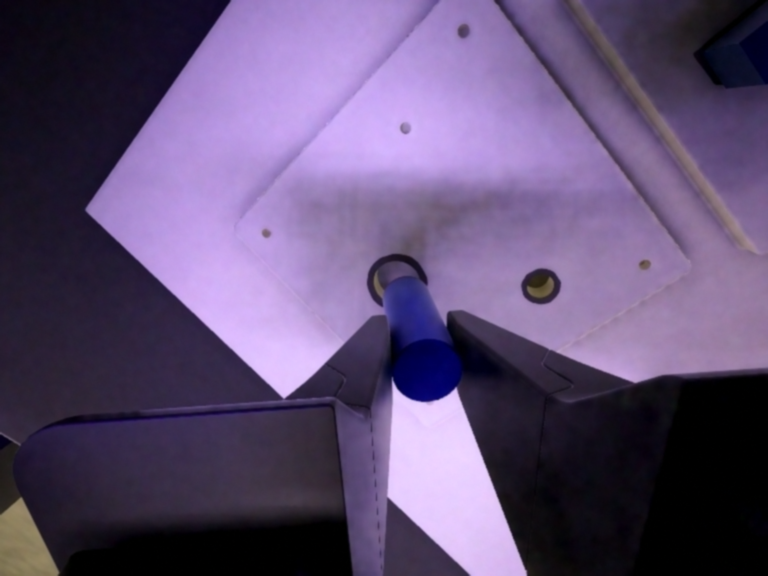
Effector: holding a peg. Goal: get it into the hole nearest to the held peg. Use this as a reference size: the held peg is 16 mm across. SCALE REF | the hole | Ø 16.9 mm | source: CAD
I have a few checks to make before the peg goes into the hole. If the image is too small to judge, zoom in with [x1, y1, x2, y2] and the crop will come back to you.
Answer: [300, 250, 490, 440]
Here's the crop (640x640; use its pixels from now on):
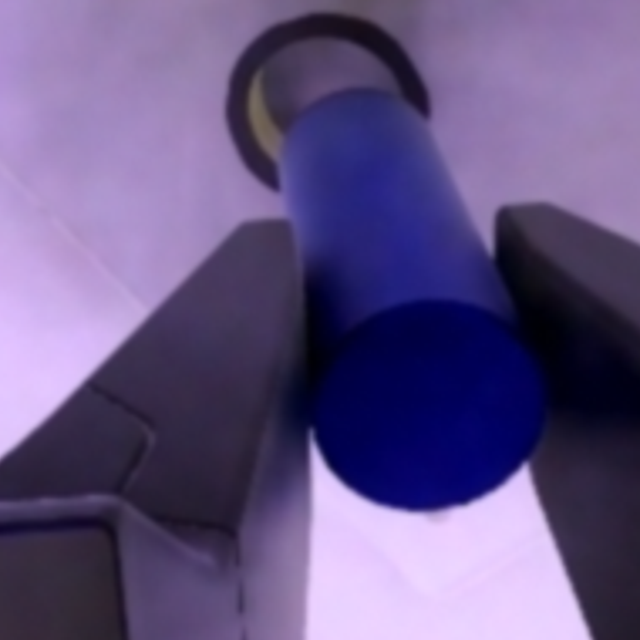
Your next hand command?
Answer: Swing the peg's back end 10° left and 8° farther from the camera, pivoting on its leading end. Shift the peg 4.7 mm left. Then push it straight in.
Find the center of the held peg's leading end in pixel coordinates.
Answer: (358, 162)
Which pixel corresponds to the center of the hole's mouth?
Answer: (326, 113)
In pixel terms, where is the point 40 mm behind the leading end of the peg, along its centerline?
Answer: (410, 344)
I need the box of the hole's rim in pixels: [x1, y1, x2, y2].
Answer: [246, 37, 406, 187]
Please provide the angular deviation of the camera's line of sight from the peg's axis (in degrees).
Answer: 20°
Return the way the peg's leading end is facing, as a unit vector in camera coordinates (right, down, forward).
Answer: [-0.05, -0.31, 0.95]
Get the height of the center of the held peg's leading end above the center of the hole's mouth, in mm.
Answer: 9.9 mm
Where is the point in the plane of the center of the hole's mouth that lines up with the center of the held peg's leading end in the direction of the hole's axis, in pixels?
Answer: (369, 125)
